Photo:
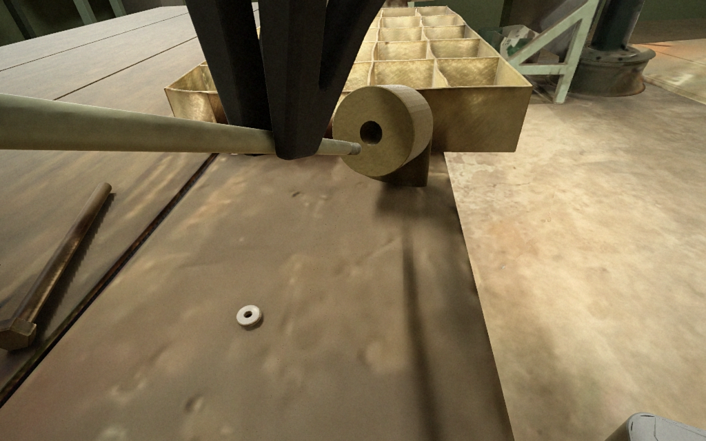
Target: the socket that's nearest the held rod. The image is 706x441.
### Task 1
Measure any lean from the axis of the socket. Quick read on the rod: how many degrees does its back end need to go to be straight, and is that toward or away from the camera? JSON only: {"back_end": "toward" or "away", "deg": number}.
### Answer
{"back_end": "away", "deg": 12.0}
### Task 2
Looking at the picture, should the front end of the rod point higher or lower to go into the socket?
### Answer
higher
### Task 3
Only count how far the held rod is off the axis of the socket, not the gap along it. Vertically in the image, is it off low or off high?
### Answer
Low
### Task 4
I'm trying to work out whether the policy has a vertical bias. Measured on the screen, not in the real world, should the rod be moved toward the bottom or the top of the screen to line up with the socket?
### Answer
Top
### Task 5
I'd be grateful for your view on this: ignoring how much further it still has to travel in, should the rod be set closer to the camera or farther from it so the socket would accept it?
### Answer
closer
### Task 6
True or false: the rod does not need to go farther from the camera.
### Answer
True
